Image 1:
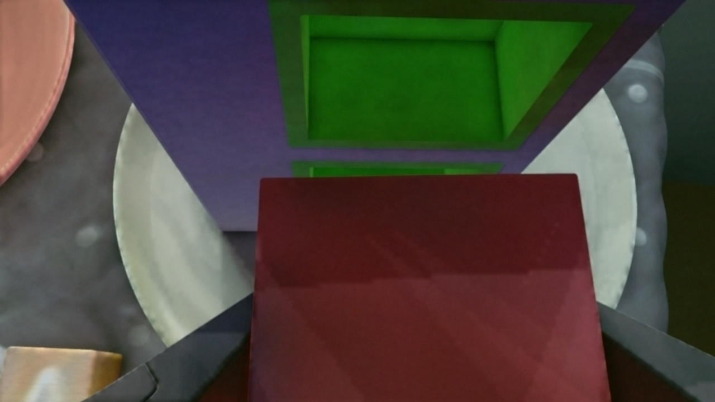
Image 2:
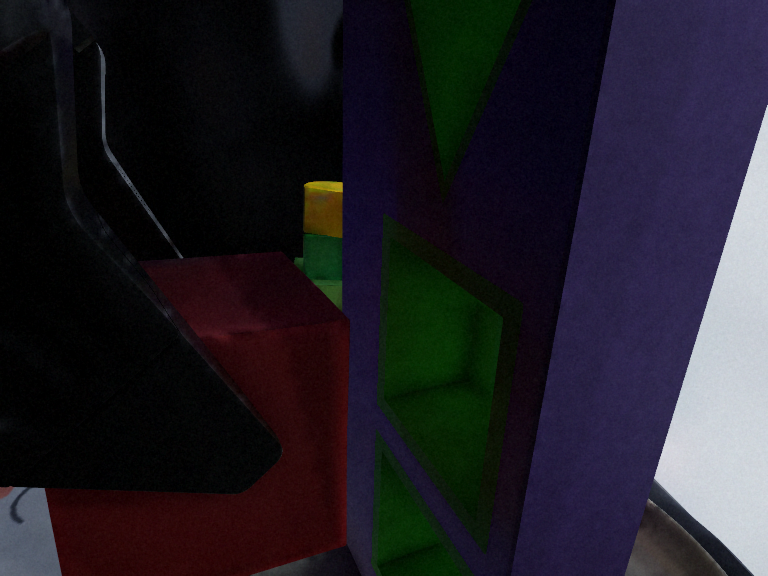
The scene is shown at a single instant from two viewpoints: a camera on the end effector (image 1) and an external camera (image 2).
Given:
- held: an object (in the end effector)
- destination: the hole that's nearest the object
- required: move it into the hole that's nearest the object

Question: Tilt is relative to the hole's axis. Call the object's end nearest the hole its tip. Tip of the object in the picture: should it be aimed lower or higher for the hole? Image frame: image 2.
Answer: higher

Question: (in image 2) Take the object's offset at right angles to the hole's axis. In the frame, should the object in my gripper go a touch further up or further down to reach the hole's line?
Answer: down

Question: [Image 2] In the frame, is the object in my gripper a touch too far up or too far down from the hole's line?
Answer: up

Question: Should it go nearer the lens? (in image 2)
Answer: Yes
